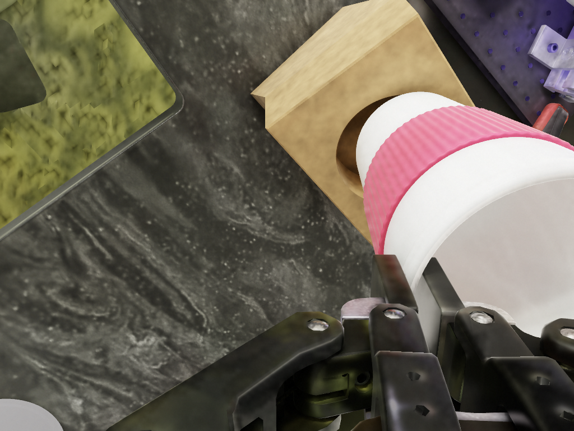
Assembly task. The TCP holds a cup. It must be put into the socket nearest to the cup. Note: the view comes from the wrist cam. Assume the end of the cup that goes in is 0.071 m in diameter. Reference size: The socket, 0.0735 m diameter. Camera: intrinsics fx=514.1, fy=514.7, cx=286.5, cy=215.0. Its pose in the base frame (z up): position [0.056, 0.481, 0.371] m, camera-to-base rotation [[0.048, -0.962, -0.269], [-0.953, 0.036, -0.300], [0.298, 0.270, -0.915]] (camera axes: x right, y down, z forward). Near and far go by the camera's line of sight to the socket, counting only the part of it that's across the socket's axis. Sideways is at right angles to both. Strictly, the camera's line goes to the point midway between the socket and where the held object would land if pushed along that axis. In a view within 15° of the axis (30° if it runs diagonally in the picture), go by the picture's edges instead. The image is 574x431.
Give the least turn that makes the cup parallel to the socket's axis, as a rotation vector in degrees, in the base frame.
[1, -11, 3]
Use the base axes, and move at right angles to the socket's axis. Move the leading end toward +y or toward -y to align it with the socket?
+y
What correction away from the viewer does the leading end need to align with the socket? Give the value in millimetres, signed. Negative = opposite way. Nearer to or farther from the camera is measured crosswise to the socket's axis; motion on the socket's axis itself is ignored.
1.8
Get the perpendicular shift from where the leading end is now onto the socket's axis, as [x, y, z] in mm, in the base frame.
[-6.0, 5.9, -3.7]
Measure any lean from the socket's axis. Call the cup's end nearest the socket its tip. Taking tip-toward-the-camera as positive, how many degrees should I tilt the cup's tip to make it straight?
10.2 degrees
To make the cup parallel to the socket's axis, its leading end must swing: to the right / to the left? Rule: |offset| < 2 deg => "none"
Right
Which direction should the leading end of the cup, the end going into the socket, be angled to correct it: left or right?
right
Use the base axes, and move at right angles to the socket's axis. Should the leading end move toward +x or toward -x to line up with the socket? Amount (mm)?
-x, 6.0 mm
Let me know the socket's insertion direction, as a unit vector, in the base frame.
[0.34, -0.23, -0.91]
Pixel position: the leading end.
[413, 149]
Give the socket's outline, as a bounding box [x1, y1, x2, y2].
[336, 95, 458, 203]
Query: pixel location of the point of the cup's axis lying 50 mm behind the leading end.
[438, 179]
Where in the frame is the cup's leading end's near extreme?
[389, 99]
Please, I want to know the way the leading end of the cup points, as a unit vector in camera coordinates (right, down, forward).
[-0.03, -0.41, 0.91]
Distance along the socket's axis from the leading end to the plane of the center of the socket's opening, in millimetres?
7.3 mm
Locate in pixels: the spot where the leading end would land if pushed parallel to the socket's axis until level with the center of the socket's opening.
[410, 143]
